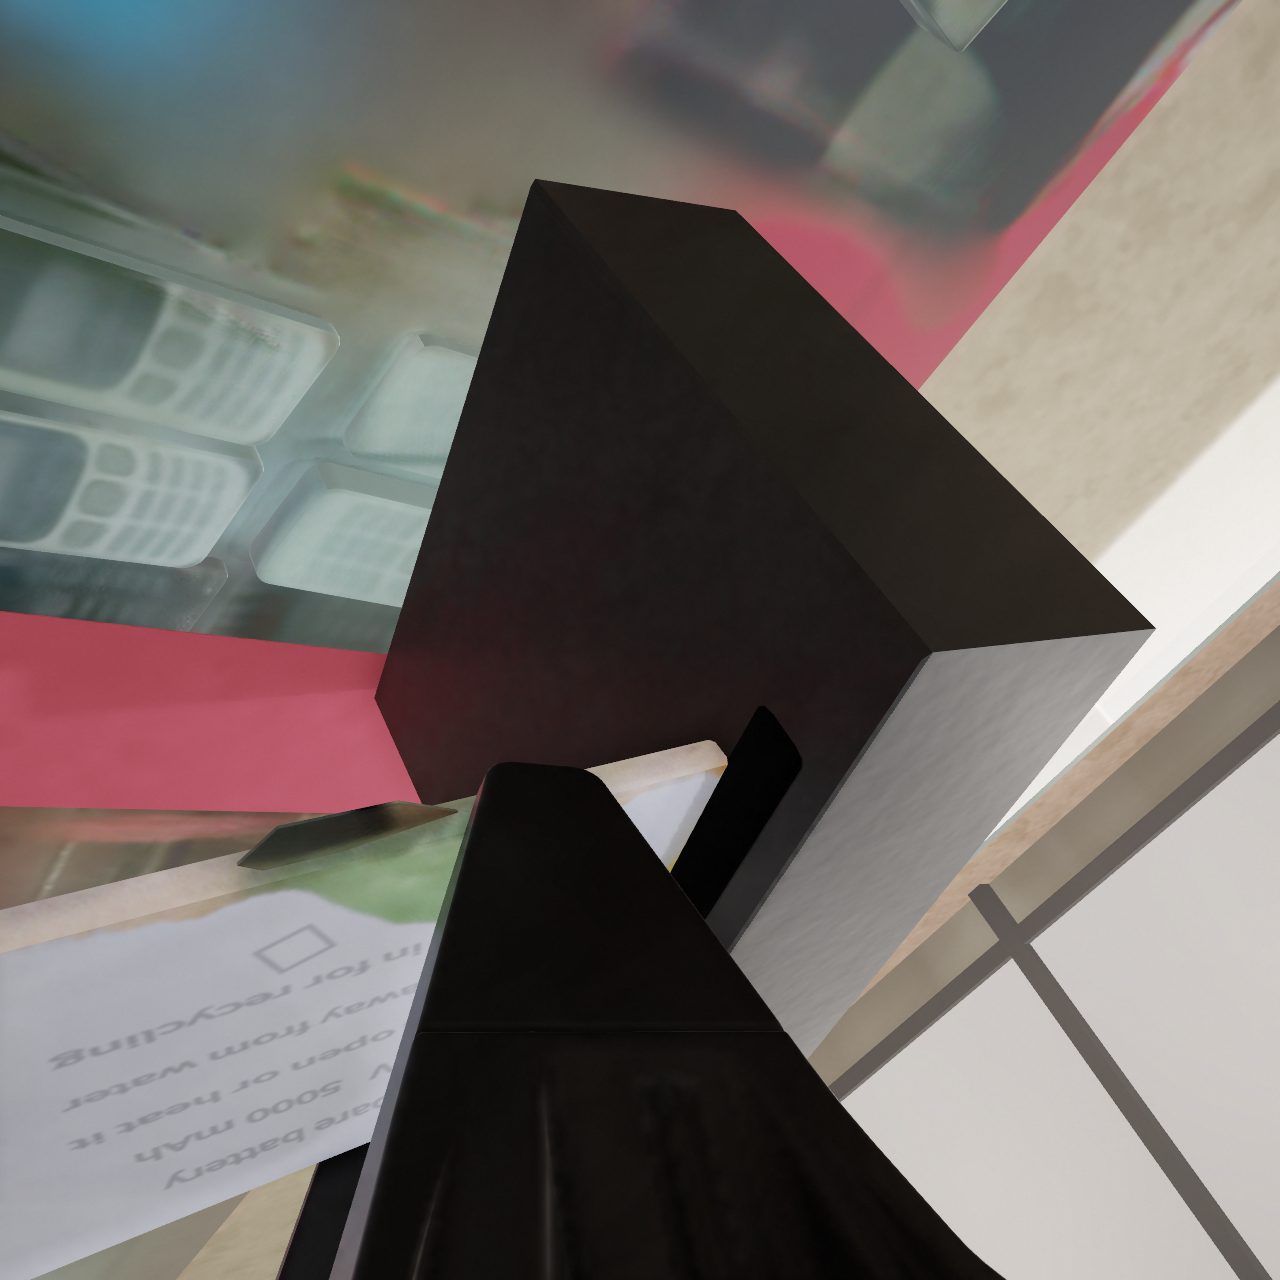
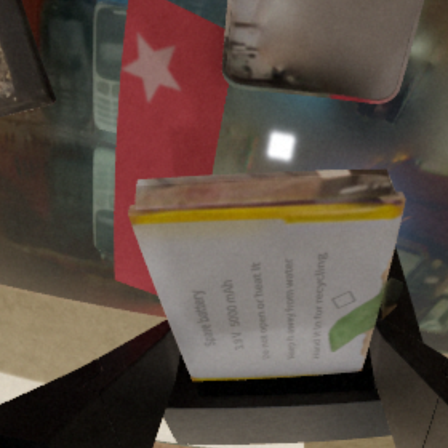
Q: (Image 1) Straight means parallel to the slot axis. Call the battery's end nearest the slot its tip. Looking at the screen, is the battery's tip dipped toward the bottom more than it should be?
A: No
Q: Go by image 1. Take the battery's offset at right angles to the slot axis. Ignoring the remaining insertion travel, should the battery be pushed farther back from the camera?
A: No.
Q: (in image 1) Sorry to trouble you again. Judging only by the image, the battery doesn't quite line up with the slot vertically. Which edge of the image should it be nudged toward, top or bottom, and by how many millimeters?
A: Bottom, 1 mm
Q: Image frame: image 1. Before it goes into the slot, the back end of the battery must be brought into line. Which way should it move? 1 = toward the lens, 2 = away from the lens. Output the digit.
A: 2
